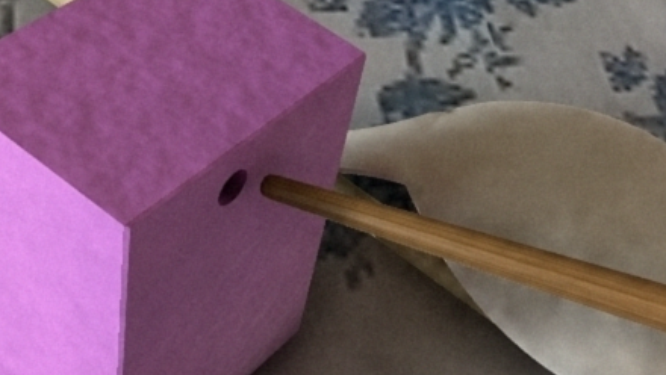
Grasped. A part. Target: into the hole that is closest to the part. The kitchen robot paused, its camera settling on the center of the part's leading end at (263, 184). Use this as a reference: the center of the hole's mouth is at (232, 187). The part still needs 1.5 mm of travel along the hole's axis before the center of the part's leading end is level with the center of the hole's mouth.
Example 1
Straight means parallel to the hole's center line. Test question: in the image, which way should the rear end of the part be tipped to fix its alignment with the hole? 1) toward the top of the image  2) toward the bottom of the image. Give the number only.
2
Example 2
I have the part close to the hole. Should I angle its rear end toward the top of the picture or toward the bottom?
Bottom
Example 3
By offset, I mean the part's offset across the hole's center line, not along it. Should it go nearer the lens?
Yes
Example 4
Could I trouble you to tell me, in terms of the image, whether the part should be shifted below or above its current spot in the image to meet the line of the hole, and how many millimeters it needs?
Below, 2.5 mm
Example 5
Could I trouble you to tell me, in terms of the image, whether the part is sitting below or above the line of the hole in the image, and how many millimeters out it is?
Above, 2.5 mm
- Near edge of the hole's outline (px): (225, 182)
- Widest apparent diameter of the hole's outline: 44 px
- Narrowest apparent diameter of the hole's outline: 18 px
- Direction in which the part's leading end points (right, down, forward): [-0.91, -0.29, 0.31]
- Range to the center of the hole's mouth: 13.0 cm
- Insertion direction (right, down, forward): [-0.77, -0.55, 0.33]
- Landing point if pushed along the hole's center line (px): (254, 177)
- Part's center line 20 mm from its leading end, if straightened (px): (396, 277)
